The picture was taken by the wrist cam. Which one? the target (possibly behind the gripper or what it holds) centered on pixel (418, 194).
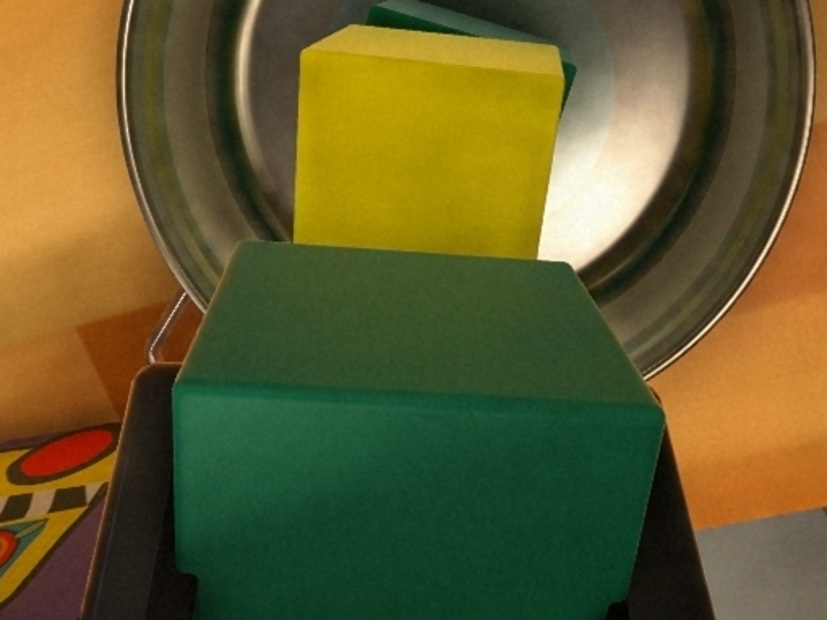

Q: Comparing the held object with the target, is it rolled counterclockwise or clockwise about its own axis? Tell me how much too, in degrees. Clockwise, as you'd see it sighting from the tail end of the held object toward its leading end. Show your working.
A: Across its leading end, its midline runs from (234,390) to (547,408)
Matched to the target, that would run from (234,389) to (547,409)
So it's rolled about 0°
So: 0°

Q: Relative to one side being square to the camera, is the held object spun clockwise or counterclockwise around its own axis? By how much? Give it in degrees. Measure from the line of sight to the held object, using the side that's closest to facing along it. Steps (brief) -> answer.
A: Across its leading end, its midline runs from (234,390) to (547,408)
Square to the camera, that would run from (235,408) to (549,390)
So it's rolled about 7° clockwise
So: Clockwise, 7°

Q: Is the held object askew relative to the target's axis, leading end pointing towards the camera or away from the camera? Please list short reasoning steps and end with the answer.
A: Leading end at (392,399)
20 mm back along its center line: (399,520)
If it were straight, that would be at (355,523)
The difference has a component of 14.8 px towards the camera
At about 11.34 px/mm, that's 14.8 / 11.34 = 1.3 mm
Its tail end leans asin(1.3 / 20) = 4° that way, so its leading end points away from the camera
So: Away

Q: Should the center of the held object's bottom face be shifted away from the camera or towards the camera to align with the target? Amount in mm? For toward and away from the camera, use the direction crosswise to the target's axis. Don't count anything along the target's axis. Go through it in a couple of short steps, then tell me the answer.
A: Leading end at (392,399), target at (418,194)
Gap along the axis ≈ 28.0 mm
Pushed straight on, it lands at (424,294)
Its miss has a component of 91.8 px away from the camera
Scale that way ≈ 8.17 px/mm
Offset = 91.8 / 8.17 = 11.2 mm
So: Towards, 11.2 mm

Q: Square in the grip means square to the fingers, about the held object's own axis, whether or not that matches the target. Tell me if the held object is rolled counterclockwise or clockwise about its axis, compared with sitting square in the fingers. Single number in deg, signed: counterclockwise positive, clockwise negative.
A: -1

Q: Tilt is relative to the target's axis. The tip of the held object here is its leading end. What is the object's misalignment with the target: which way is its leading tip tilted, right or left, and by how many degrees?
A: Left, 8 degrees

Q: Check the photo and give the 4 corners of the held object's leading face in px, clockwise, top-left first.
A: (235,236), (572,259), (526,538), (233,524)

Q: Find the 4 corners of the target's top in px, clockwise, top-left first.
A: (298,47), (567,76), (527,328), (288,297)

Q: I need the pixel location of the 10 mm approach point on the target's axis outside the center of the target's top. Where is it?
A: (408,218)
